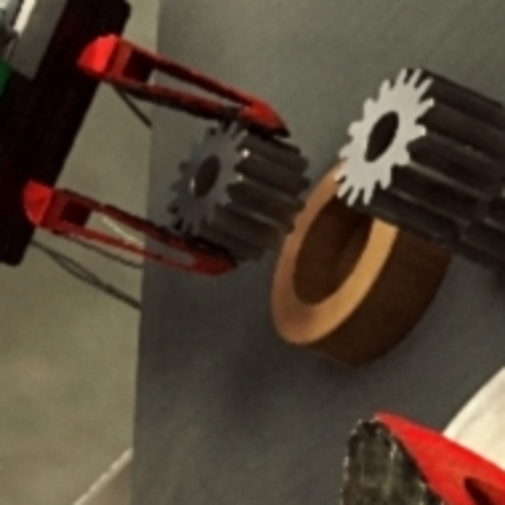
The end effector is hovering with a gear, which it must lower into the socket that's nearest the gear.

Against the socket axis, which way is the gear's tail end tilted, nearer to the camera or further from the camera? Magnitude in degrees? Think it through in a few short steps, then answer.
If it were straight, the gear would be seen about 68° from end-on
It's seen about 59° from end-on
Its tail end leans 68 - 59 = 9° nearer to the camera, so its leading end points further from the camera
Answer: 9° nearer

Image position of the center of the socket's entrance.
(332, 244)

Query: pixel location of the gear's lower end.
(268, 204)

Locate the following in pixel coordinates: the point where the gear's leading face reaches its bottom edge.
(240, 261)

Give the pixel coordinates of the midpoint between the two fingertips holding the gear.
(261, 200)

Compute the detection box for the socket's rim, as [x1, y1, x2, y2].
[293, 183, 374, 305]

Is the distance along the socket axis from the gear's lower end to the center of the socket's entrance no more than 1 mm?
no

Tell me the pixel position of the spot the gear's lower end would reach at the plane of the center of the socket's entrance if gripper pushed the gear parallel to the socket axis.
(332, 233)

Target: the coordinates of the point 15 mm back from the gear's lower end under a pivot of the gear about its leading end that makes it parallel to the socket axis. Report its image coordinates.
(228, 187)
